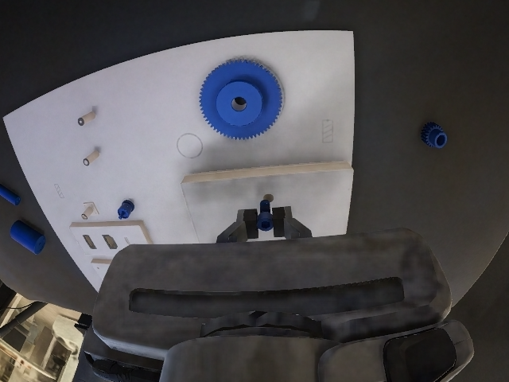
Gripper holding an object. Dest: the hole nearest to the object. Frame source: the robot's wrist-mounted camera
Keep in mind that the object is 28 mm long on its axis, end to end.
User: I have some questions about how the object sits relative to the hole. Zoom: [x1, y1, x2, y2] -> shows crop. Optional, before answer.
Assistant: [210, 160, 310, 260]
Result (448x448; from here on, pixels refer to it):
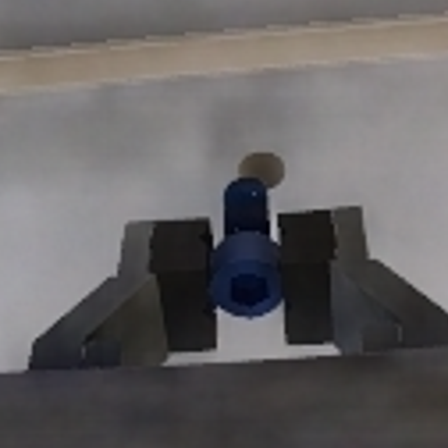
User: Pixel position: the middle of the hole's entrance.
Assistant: (261, 171)
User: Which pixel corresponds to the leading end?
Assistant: (245, 193)
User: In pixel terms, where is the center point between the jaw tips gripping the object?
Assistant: (247, 240)
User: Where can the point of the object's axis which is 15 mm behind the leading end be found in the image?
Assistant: (245, 242)
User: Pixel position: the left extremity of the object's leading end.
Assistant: (223, 193)
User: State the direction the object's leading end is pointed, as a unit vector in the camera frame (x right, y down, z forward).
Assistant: [0.04, -0.54, 0.84]
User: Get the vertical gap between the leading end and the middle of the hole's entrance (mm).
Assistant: 9.7
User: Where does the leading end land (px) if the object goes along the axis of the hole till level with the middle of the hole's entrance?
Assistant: (245, 164)
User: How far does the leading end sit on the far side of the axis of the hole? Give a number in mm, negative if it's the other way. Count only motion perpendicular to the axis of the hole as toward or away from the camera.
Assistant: -1.7
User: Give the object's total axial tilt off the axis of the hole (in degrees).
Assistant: 1
